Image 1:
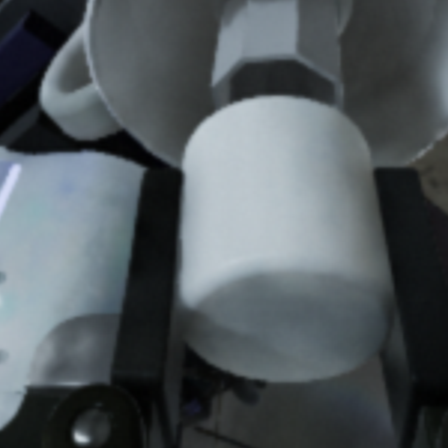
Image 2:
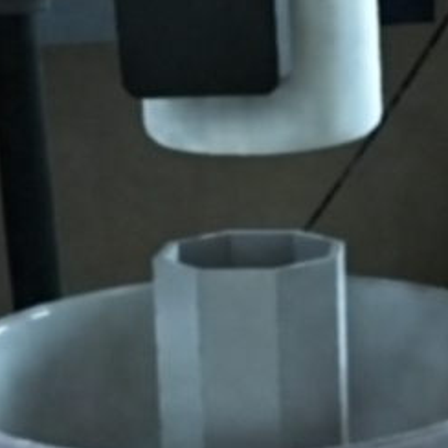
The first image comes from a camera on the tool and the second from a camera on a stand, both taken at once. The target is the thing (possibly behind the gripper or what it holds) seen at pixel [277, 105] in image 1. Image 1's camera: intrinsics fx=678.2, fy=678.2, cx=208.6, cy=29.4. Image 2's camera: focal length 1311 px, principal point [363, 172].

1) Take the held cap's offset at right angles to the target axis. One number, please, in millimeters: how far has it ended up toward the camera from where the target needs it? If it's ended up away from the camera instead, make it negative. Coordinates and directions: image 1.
+2.9 mm

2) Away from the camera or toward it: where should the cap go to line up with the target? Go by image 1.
Away from it

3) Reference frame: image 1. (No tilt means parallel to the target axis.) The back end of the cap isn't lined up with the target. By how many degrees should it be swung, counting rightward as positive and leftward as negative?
-4°

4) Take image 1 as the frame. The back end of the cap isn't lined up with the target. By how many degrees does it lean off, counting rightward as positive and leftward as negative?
+4°

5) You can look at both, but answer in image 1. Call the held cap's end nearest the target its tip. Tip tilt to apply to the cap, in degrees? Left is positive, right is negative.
-4°
